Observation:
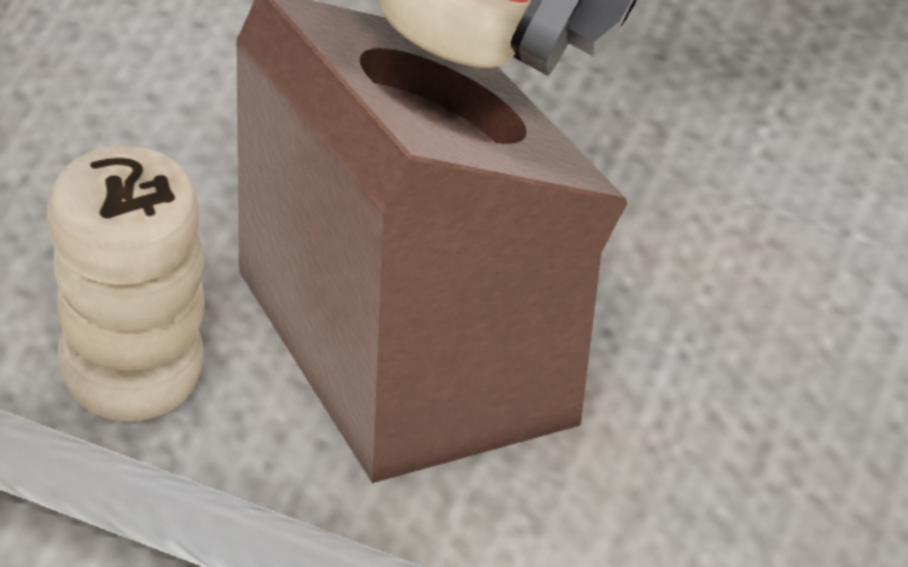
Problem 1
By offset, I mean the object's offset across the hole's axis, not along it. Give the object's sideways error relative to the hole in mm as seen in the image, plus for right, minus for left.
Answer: -4.5 mm

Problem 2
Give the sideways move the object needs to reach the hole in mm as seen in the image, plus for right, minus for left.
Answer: +4.5 mm

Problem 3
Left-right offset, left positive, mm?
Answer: 4.5 mm

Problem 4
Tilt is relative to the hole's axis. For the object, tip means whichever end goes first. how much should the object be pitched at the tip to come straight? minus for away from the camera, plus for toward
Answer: +5°

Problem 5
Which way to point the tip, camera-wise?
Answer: Toward the camera.
